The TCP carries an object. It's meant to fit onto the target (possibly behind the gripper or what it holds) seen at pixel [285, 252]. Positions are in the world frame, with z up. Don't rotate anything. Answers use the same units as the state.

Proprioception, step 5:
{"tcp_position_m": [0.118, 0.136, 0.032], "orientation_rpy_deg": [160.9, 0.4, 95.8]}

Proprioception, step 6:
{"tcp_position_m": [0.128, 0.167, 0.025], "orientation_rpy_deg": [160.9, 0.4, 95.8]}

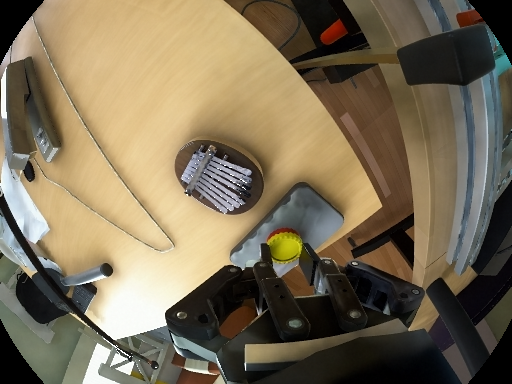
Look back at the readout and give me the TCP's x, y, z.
[0.128, 0.167, 0.025]
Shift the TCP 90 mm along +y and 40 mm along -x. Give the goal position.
[0.088, 0.257, 0.025]
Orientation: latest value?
[160.9, 0.4, 95.8]
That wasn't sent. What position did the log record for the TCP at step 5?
[0.118, 0.136, 0.032]
